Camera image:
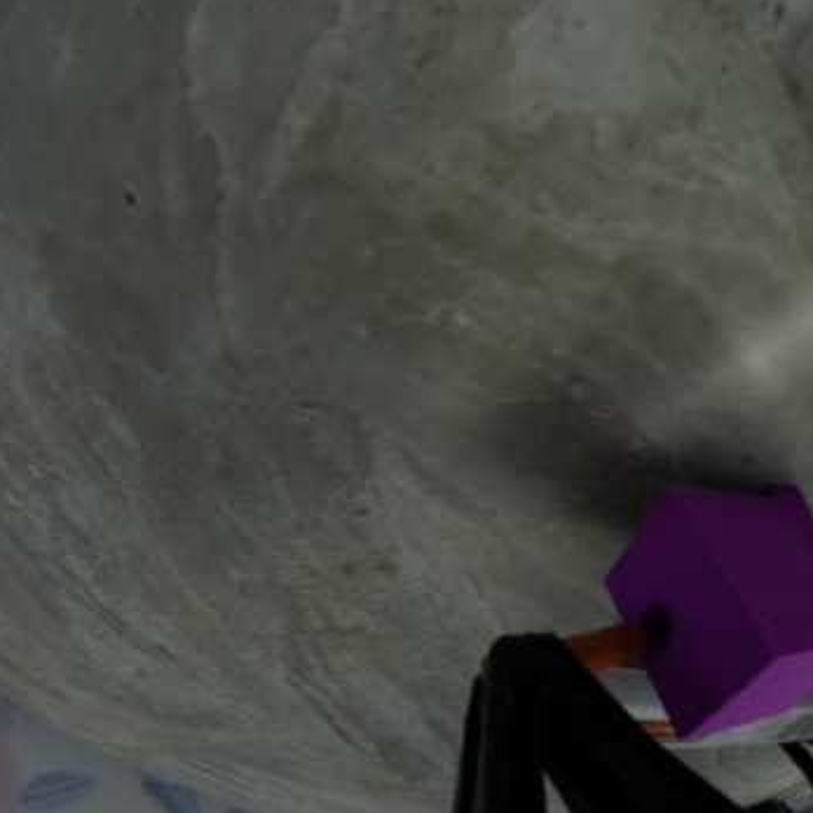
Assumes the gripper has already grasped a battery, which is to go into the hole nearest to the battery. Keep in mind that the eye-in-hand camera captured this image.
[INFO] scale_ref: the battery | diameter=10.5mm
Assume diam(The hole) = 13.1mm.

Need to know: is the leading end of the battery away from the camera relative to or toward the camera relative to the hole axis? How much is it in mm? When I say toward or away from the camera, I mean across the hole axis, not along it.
away, 6.7 mm

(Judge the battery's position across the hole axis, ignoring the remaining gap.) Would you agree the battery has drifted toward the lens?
No
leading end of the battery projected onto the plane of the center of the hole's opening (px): [640, 638]
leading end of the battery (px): [634, 639]
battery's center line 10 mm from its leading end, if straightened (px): [602, 641]
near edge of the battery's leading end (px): [647, 638]
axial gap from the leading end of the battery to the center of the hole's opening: 2.0 mm
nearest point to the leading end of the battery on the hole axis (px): [649, 628]

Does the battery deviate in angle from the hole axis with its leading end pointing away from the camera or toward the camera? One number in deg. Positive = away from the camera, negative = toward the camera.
4
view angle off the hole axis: 50°

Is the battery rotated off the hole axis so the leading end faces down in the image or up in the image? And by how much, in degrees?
up, 9°

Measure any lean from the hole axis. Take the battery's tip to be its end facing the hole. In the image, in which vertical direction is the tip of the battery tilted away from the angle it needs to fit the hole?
Up
